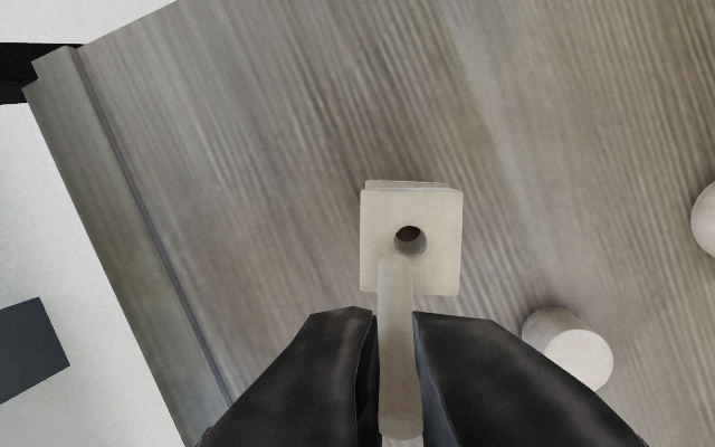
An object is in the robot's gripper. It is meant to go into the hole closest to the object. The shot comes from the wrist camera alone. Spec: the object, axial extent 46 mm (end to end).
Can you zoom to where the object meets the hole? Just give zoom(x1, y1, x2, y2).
zoom(290, 200, 470, 380)
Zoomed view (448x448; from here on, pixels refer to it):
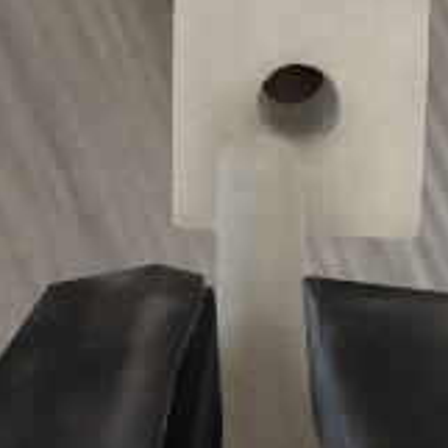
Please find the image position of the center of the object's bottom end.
x=258, y=163
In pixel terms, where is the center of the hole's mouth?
x=298, y=104
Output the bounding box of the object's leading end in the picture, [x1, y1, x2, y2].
[219, 130, 297, 194]
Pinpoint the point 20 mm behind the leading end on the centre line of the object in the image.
x=263, y=292
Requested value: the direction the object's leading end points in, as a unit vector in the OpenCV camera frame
[0.06, -0.51, 0.86]
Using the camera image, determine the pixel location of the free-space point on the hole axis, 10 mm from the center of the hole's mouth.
x=302, y=119
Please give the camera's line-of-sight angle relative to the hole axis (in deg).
10
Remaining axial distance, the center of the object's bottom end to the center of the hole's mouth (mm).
Can't tell exactly when looking along the axis: roughly 0 to 10 mm. A side view would help.
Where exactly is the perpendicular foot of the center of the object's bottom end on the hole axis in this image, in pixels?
x=300, y=114
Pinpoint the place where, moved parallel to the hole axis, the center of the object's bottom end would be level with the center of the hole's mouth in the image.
x=258, y=150
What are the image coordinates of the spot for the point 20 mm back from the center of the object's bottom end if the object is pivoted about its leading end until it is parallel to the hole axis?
x=256, y=212
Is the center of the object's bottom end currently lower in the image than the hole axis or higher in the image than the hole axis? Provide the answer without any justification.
lower
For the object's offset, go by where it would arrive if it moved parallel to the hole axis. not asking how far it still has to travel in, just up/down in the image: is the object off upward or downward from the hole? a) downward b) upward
a
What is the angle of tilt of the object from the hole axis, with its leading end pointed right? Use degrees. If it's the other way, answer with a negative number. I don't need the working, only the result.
-2
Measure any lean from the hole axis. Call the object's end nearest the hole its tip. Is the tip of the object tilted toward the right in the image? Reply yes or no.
no
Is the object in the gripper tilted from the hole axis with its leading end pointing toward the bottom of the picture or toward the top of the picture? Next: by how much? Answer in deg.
24° up
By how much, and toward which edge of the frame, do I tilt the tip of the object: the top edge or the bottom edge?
24° toward the bottom edge
